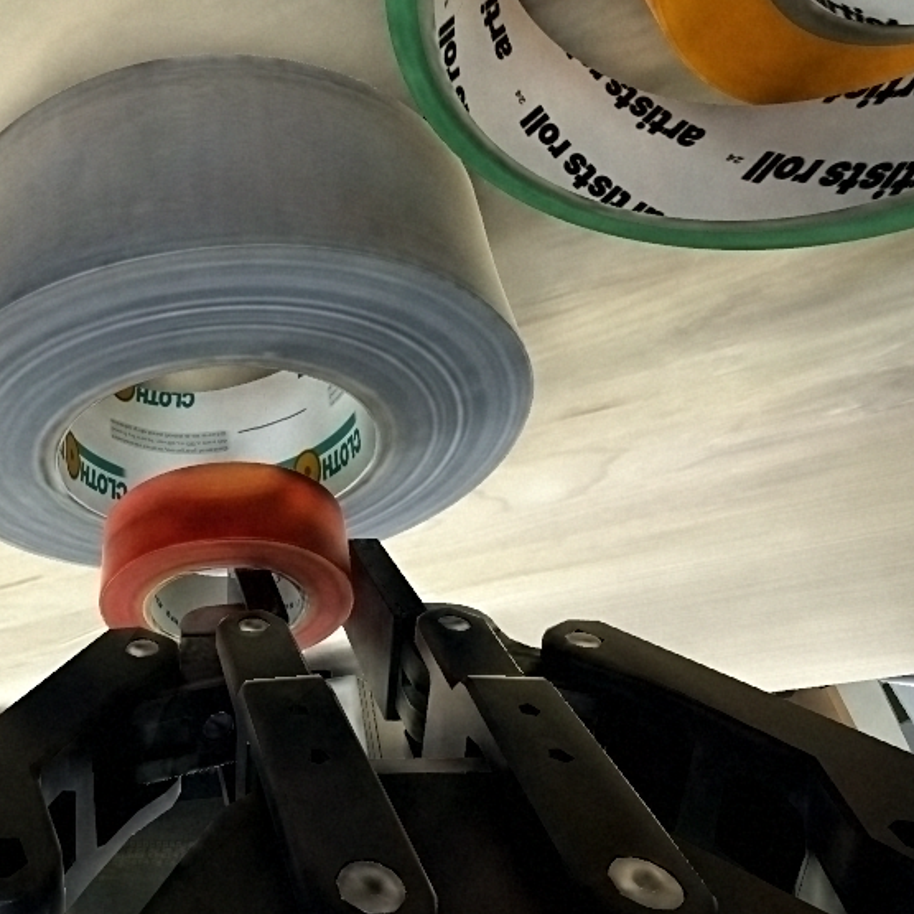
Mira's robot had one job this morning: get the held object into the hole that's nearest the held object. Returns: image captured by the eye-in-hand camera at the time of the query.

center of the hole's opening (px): (216,464)
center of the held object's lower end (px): (223,537)
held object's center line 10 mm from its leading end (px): (226,574)
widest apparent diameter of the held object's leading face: 240 px
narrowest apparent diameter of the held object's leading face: 137 px
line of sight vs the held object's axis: 55 degrees
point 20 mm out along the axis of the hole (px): (222,541)
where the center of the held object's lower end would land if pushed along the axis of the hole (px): (217,465)
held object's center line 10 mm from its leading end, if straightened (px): (227,578)
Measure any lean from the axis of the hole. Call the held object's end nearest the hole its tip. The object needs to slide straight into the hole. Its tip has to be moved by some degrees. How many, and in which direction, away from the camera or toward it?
10 degrees, toward the camera.
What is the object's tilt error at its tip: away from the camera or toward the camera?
The tip is off by 10° away from the camera.
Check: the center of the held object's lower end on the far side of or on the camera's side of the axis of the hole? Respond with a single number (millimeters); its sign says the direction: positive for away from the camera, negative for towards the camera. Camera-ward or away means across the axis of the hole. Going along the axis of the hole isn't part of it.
0.9
